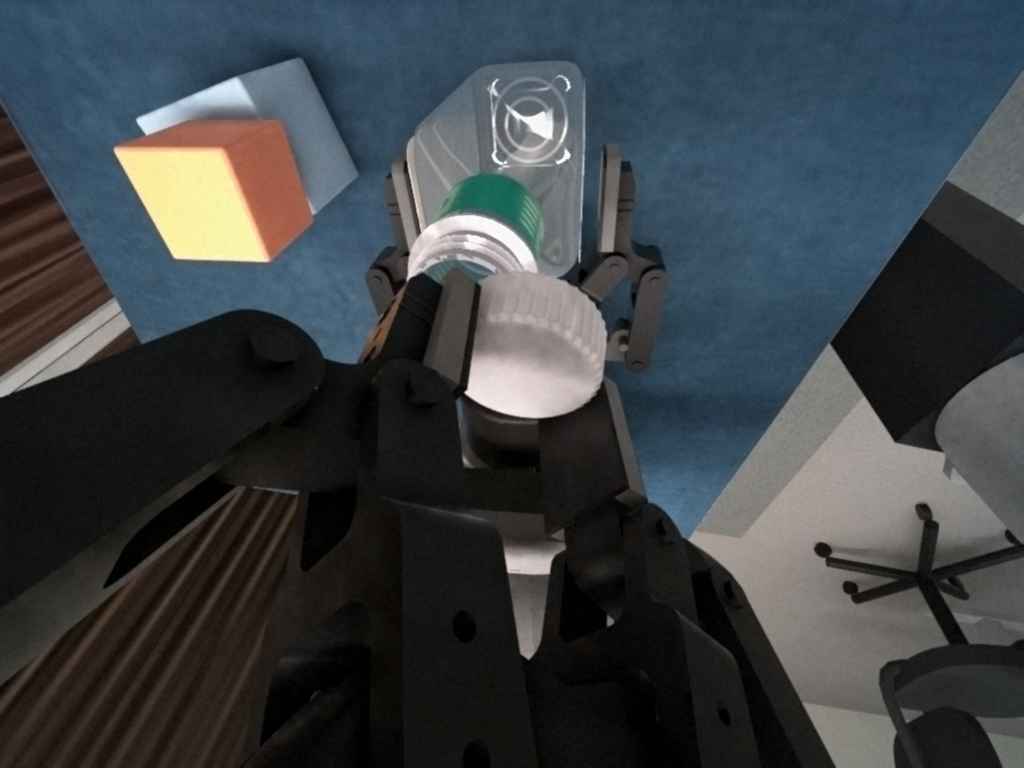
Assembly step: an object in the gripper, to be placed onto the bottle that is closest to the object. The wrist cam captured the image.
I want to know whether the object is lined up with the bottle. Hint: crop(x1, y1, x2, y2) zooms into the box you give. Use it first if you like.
crop(290, 120, 710, 540)
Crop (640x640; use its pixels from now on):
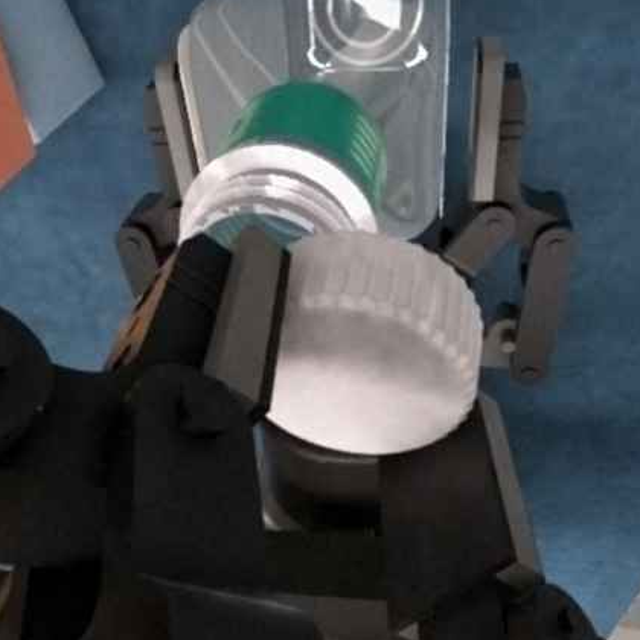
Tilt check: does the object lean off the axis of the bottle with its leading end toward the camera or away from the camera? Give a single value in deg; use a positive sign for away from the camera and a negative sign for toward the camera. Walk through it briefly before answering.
Leading end at x=364, y=321
10 mm back along its center line: x=353, y=369
If it were straight, that would be at x=358, y=360
The difference has a component of 10.3 px away from the camera
At about 5.23 px/mm, that's 10.3 / 5.23 = 2.0 mm
Its rear end leans asin(2.0 / 10) = 12° that way, so its leading end points toward the camera
=> -12
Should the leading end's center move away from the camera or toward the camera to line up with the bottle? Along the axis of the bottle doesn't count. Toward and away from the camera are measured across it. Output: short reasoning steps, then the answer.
Leading end at x=364, y=321, bottle at x=264, y=286
Gap along the axis ≈ 9.4 mm
Pushed straight on, it lands at x=369, y=288
Its miss has a component of 25.0 px toward the camera
Scale that way ≈ 4.94 px/mm
Offset = 25.0 / 4.94 = 5.1 mm
=> Away
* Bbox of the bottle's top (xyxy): [177, 203, 352, 354]
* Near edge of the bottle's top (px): x=279, y=206
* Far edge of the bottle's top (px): x=250, y=352
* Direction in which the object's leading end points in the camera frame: [0.18, -0.79, 0.59]
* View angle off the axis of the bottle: 35°
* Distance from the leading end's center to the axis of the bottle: 18.1 mm
